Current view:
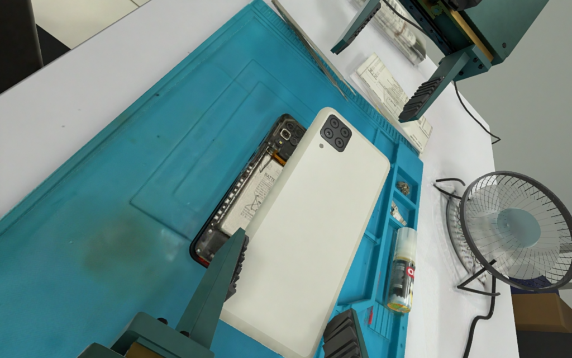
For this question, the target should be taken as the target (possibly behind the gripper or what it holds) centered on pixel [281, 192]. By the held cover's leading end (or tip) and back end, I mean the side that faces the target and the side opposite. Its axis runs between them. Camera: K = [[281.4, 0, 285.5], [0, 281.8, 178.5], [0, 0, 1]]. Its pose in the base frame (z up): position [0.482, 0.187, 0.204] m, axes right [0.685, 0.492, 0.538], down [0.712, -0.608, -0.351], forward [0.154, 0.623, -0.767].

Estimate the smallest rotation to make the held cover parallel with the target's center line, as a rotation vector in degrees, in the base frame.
[-10, -1, 0]
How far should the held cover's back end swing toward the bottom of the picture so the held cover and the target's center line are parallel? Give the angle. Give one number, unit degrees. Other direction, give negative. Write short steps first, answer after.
Leading end at (314, 218)
10 mm back along its center line: (322, 216)
If it were straight, that would be at (323, 214)
The difference has a component of 1.2 px toward the bottom of the picture
At about 1.49 px/mm, that's 1.2 / 1.49 = 0.8 mm
Its back end leans asin(0.8 / 10) = 5° that way, so its leading end points toward the top of the picture
Answer: -5
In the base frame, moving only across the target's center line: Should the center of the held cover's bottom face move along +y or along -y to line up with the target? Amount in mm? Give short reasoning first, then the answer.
Move toward the bottom of the picture ≈ -28.9 mm, along [0.92, -0.38, 0.00]
Move to the far side ≈ 13.5 mm, along [0.38, 0.92, 0.00]
y: -28.9 × -0.38 + 13.5 × 0.92 = 23.4 mm
Answer: +y, 23.4 mm
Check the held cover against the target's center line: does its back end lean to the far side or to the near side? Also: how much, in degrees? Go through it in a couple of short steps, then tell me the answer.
Leading end at (314, 218)
10 mm back along its center line: (322, 216)
If it were straight, that would be at (323, 214)
The difference has a component of 1.7 px to the near side
At about 1.08 px/mm, that's 1.7 / 1.08 = 1.6 mm
Its back end leans asin(1.6 / 10) = 9° that way, so its leading end points to the far side
Answer: Near side, 9 degrees
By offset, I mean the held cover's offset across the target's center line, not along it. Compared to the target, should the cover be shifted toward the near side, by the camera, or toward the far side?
Toward the far side, 13.5 mm.
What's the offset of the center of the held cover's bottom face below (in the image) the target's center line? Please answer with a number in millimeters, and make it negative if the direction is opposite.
28.9
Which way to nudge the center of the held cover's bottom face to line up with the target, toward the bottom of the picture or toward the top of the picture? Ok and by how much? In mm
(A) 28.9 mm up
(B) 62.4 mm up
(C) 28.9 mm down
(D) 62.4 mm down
A
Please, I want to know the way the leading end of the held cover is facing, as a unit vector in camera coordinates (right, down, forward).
[-0.45, 0.23, 0.86]
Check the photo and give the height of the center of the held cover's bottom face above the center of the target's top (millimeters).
38.7 mm
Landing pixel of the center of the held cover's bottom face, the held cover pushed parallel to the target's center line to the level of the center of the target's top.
(285, 230)
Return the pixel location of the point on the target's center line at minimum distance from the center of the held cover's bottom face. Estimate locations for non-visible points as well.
(308, 176)
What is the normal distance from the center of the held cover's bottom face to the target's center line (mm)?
31.9 mm
